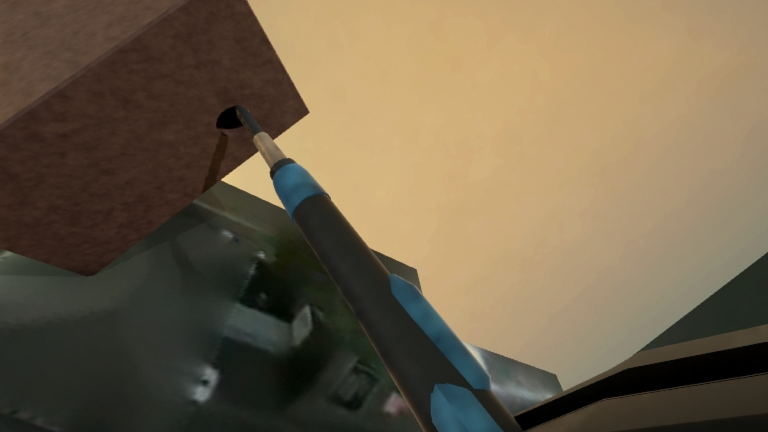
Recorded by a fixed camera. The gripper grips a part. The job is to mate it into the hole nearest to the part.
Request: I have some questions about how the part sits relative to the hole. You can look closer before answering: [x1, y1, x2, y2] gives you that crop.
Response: [180, 30, 340, 190]
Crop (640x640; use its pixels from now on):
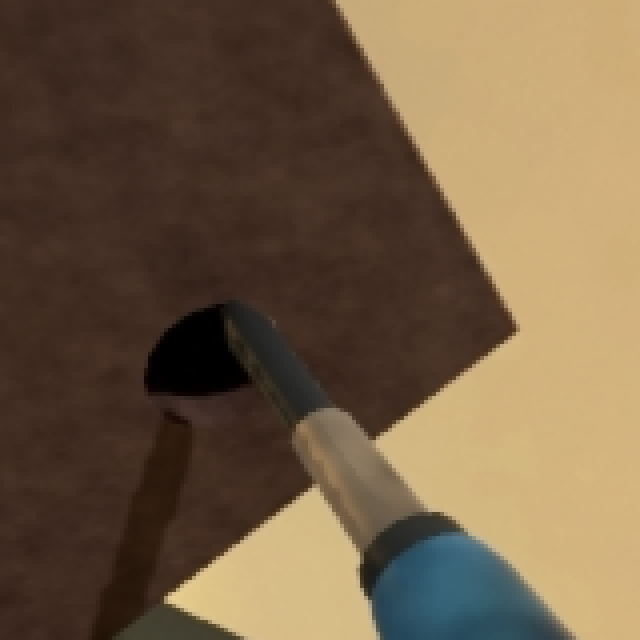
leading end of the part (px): x=231, y=308
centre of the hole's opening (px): x=216, y=367
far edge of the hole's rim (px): x=251, y=410
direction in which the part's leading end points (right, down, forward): [-0.57, -0.69, 0.45]
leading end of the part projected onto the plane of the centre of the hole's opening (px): x=221, y=295
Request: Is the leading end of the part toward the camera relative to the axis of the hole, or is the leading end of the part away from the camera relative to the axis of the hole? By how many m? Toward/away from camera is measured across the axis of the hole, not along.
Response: toward, 0.0054 m
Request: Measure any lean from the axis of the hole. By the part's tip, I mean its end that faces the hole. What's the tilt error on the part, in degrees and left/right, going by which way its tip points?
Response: 2° right
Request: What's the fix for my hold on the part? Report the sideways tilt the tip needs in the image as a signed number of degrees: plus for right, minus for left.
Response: -2°
